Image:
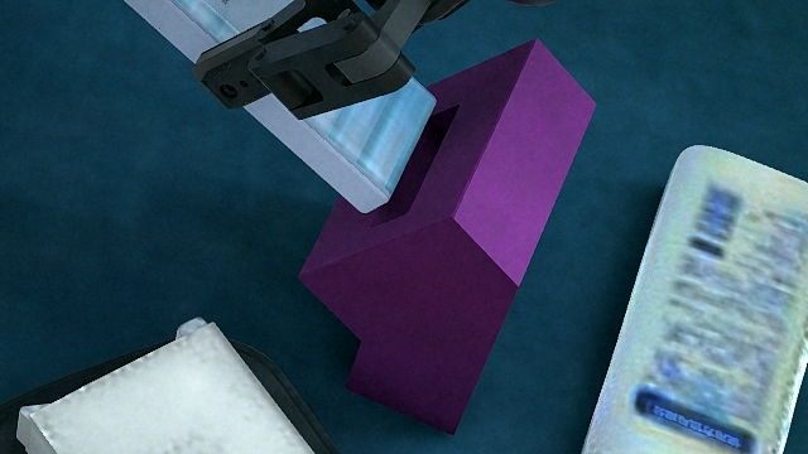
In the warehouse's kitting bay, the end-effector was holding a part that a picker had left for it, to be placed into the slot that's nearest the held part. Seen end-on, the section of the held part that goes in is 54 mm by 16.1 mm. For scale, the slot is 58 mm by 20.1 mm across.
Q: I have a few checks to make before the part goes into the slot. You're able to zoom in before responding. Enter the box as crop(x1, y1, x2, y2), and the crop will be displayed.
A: crop(100, 0, 510, 410)
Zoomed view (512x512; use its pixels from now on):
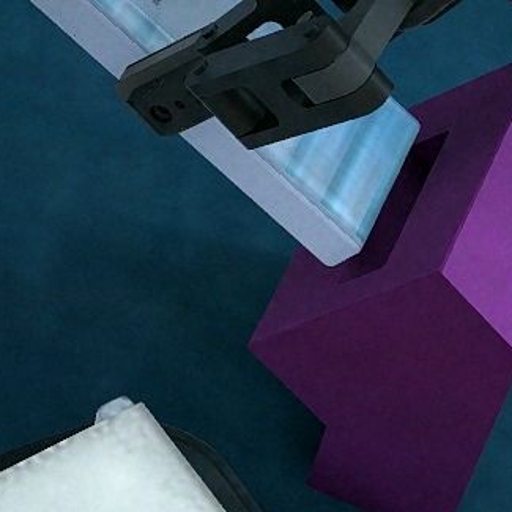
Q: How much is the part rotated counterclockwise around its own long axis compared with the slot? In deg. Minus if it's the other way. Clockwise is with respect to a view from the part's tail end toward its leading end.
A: 0
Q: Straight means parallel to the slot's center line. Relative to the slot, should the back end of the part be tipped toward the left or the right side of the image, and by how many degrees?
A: Toward the right side, 3 degrees
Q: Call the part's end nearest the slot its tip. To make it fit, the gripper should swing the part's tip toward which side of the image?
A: Left
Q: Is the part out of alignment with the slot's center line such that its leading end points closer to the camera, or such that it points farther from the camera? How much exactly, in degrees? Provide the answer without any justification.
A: closer, 3°
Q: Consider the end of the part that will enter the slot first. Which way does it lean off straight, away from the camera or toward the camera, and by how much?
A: Toward the camera, 3°
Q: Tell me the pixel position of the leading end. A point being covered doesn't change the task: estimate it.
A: (377, 197)
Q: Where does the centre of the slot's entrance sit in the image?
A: (394, 206)
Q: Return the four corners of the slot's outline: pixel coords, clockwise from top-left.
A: (403, 149), (450, 128), (384, 266), (335, 286)
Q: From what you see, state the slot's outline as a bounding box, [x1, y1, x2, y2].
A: [335, 128, 450, 286]
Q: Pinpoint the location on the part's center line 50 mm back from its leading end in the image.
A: (255, 83)
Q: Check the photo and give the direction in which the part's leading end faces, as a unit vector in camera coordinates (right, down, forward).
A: [0.69, 0.63, 0.34]
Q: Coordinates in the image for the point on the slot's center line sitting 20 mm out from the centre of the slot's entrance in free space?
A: (349, 159)
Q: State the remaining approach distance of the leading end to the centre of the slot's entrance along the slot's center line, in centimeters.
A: 0.51 cm
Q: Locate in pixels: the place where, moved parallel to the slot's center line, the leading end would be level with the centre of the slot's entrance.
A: (388, 208)
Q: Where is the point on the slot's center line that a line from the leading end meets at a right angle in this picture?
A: (383, 194)
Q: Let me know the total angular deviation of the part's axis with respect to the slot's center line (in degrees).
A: 5°
